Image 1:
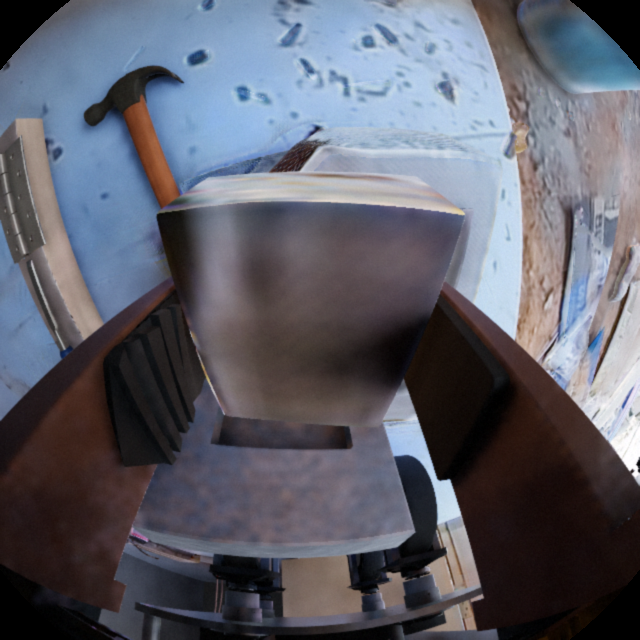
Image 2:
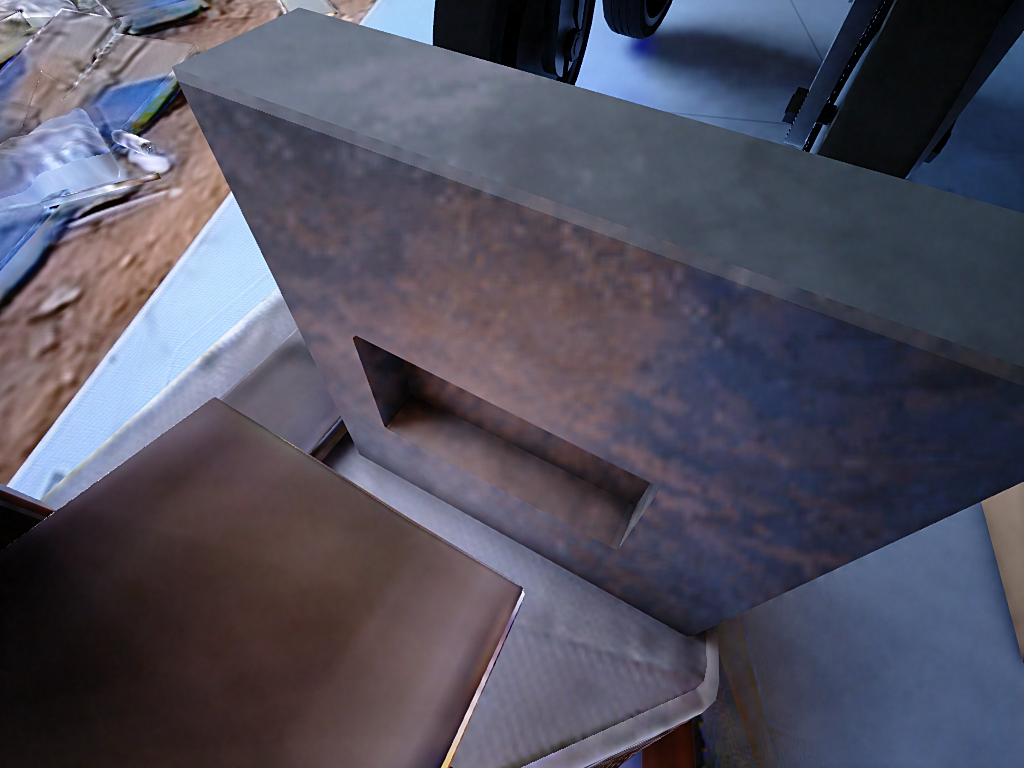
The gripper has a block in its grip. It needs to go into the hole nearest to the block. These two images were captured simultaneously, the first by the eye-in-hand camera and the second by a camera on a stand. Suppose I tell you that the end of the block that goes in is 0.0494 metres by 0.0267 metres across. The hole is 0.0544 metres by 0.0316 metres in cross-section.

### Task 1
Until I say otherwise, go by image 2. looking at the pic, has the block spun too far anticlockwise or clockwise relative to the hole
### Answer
clockwise

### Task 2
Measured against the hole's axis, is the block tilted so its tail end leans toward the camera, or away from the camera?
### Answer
Toward

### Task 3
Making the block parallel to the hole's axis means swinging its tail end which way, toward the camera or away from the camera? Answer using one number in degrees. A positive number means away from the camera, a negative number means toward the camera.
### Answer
+11

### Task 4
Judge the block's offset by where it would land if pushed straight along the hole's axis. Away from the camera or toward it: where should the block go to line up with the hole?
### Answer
Away from it

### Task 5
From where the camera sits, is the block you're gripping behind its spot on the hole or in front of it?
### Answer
In front
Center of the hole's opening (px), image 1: [281, 418]
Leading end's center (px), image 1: [304, 392]
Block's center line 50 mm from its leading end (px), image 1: [306, 257]
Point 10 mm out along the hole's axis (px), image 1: [280, 402]
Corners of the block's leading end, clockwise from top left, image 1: [240, 359], [371, 364], [380, 428], [225, 421]
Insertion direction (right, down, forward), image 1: [-0.07, 0.86, 0.50]
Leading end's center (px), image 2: [365, 522]
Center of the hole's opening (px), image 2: [493, 449]
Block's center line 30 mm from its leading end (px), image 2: [187, 747]
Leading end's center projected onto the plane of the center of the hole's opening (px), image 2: [450, 406]
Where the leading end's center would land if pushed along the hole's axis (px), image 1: [302, 433]
